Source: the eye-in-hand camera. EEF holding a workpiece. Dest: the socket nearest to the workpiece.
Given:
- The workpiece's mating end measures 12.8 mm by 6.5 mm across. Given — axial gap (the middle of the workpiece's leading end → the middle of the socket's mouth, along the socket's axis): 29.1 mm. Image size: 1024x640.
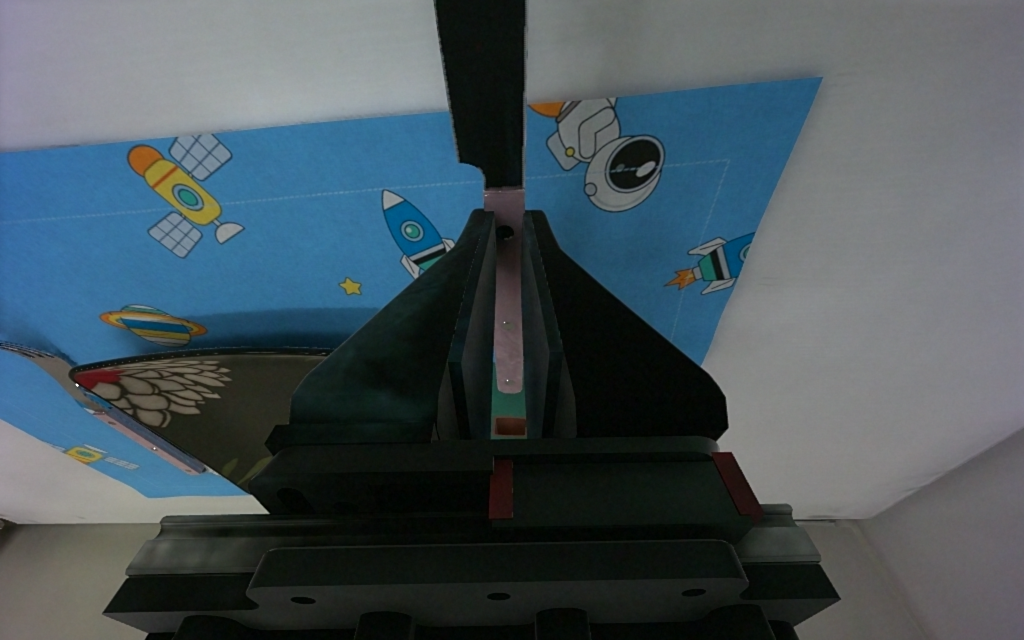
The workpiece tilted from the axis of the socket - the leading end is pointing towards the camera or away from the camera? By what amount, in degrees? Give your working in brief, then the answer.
Leading end at [510, 388]
50 mm back along its center line: [508, 331]
If it were straight, that would be at [507, 319]
The difference has a component of 11.3 px towards the camera
At about 1.62 px/mm, that's 11.3 / 1.62 = 7.0 mm
Its back end leans asin(7.0 / 50) = 8° that way, so its leading end points away from the camera
Answer: 8° away
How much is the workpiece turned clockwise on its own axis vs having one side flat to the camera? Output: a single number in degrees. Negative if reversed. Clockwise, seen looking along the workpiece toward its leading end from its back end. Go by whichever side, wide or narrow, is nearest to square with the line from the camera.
4
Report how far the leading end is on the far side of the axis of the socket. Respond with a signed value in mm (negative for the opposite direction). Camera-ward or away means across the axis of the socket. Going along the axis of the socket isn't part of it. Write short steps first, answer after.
Leading end at [510, 388], socket at [510, 426]
Gap along the axis ≈ 29.1 mm
Pushed straight in, it lands at [511, 418]
Its miss has a component of 8.1 px away from the camera
Scale that way ≈ 1.54 px/mm
Offset = 8.1 / 1.54 = 5.3 mm
Answer: 5.3
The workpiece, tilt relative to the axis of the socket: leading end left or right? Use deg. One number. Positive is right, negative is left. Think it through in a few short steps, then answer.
Leading end at [510, 388]
50 mm back along its center line: [508, 331]
If it were straight, that would be at [507, 319]
The difference has a component of 0.2 px right
At about 2.33 px/mm, that's 0.2 / 2.33 = 0.1 mm
Its back end leans asin(0.1 / 50) = 0° that way
Answer: 0
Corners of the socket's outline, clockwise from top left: [496, 417], [525, 418], [525, 435], [494, 434]
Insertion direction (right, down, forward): [0.02, 0.73, 0.68]
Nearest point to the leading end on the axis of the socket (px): [508, 396]
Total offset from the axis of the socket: 5.3 mm
